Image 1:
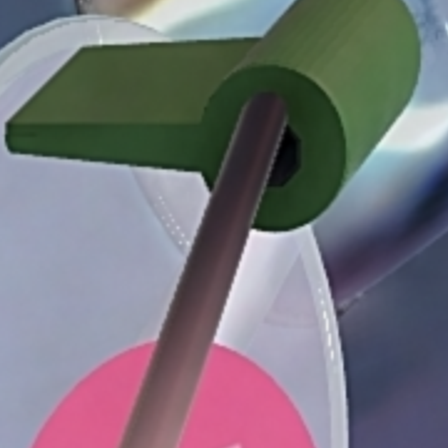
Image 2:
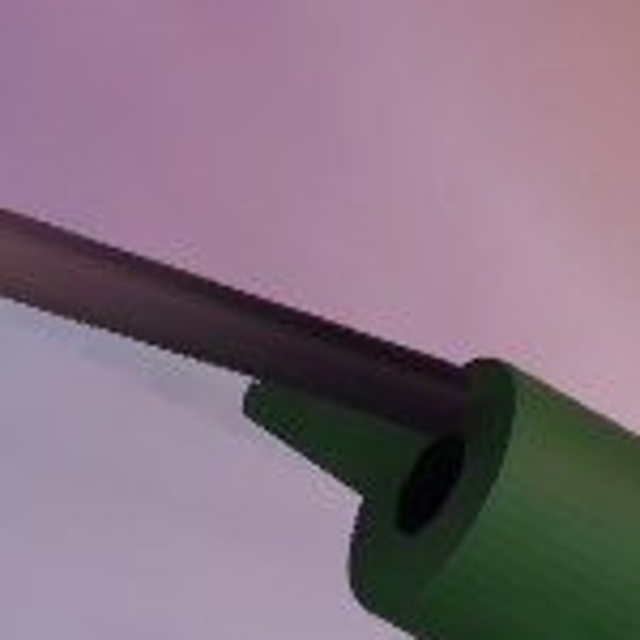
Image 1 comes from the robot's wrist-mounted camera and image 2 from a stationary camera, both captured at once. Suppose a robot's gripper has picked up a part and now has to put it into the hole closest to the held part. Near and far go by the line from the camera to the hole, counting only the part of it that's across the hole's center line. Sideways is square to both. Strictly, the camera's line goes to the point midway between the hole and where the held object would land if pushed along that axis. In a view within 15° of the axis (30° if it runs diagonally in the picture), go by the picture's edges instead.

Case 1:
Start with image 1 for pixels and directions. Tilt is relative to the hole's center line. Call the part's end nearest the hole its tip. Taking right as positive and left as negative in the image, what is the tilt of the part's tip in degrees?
-15°

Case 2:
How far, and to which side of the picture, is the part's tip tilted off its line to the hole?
15° to the left

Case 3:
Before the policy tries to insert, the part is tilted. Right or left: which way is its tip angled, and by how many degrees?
Left, 15 degrees

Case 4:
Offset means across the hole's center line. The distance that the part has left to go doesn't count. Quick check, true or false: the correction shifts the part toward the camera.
False

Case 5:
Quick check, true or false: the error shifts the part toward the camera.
True
